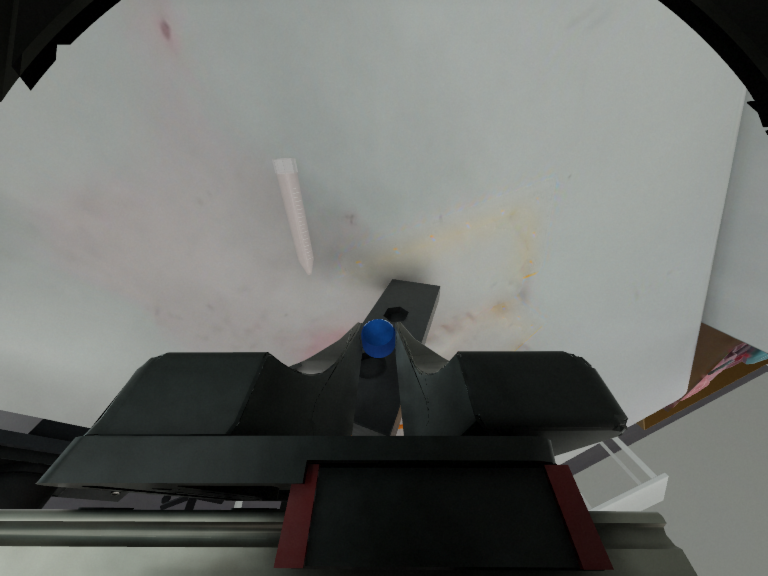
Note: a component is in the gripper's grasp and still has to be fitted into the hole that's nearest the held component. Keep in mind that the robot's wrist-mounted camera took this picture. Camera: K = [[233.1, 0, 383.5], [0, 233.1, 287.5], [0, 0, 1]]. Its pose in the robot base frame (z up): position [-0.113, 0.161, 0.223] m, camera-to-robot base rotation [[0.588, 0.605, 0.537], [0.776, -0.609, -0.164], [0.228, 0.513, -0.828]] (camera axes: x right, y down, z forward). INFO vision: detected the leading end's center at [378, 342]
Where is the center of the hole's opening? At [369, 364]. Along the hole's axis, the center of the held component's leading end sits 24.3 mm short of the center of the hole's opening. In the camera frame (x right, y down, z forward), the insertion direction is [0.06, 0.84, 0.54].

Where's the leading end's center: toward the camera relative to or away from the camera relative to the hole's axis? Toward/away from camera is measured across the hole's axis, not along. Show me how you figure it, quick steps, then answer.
Leading end at [378, 342], hole at [369, 364]
Gap along the axis ≈ 24.3 mm
Pushed straight in, it lands at [381, 367]
Its miss has a component of 4.5 px toward the camera
Scale that way ≈ 1.15 px/mm
Offset = 4.5 / 1.15 = 3.9 mm
Answer: toward
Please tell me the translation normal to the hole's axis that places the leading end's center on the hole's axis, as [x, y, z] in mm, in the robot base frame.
[-4.2, -6.2, -4.7]
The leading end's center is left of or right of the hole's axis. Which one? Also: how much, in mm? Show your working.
Leading end at [378, 342], hole at [369, 364]
Gap along the axis ≈ 24.3 mm
Pushed straight in, it lands at [381, 367]
Its miss has a component of 11.3 px right
Scale that way ≈ 1.42 px/mm
Offset = 11.3 / 1.42 = 8.0 mm
Answer: right, 8.0 mm
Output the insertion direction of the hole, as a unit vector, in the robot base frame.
[0.83, -0.56, 0.00]
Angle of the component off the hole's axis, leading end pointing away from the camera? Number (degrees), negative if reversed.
15
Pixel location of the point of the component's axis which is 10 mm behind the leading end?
[378, 334]
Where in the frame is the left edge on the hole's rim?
[352, 366]
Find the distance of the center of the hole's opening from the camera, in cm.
17.5 cm
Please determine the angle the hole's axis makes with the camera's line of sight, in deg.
40 deg
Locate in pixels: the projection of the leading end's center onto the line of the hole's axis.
[366, 339]
